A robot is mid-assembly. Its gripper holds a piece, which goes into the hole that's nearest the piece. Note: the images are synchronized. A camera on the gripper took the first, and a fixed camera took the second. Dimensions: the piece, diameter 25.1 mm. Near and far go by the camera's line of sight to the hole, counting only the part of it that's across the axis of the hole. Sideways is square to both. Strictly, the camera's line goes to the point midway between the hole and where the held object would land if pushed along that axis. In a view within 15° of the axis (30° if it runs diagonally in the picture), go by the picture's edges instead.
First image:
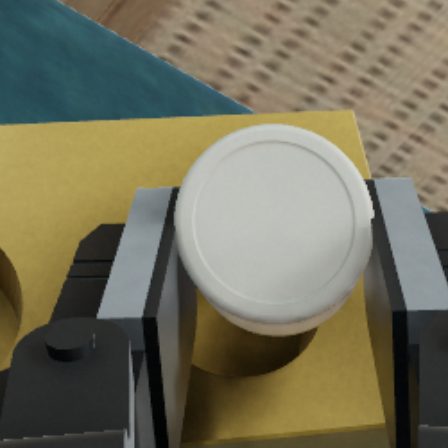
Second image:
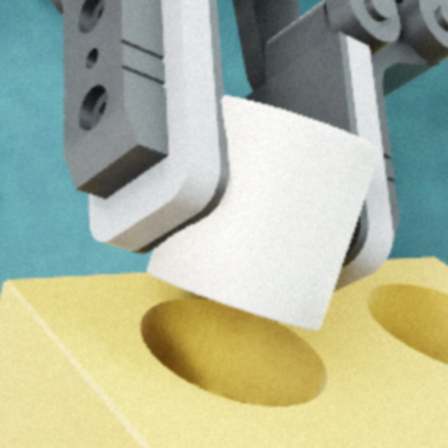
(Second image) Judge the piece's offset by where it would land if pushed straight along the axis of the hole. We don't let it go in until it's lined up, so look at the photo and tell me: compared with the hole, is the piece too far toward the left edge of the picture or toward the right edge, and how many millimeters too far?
Toward the left edge, 2.4 mm
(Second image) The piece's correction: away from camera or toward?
Away from the camera.
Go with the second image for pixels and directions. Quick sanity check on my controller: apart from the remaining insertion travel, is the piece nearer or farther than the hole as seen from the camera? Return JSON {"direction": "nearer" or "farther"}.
{"direction": "nearer"}
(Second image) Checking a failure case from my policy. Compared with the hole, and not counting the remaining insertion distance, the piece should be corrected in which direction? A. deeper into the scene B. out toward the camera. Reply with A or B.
A
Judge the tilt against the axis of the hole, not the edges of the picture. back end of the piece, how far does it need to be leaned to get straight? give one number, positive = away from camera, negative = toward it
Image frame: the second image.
-22°
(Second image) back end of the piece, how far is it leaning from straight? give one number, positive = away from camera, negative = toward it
+22°
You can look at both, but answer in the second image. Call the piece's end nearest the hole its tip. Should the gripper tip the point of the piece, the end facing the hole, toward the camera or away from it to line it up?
Away from it
